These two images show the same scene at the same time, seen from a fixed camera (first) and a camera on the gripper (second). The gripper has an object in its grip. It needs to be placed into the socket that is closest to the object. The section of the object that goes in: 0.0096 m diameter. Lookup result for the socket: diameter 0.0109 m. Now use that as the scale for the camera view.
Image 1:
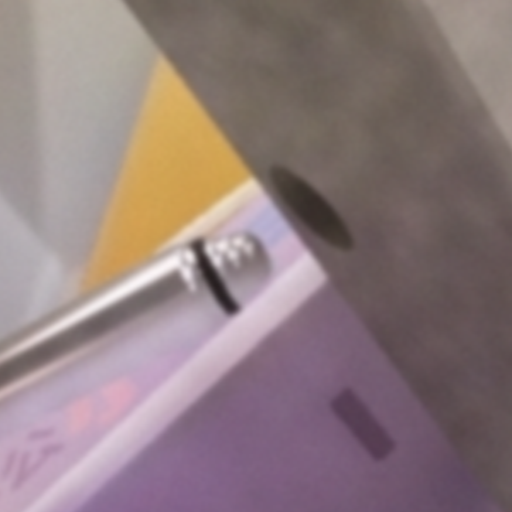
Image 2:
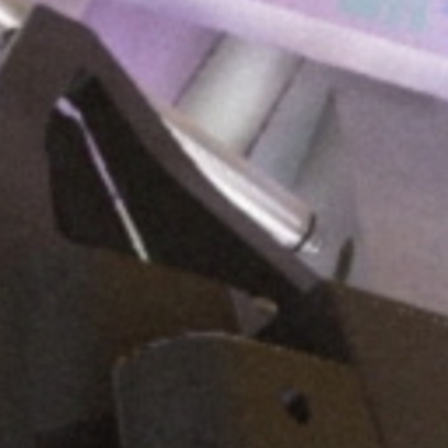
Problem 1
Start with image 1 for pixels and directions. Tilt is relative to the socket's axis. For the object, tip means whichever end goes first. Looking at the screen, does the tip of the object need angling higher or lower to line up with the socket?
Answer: Higher
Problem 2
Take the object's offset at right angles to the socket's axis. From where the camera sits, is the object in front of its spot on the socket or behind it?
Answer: behind
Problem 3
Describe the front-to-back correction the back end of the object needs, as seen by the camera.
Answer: Leaning toward the camera
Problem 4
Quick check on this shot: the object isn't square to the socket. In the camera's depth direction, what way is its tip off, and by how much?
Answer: Toward the camera, 15.3°
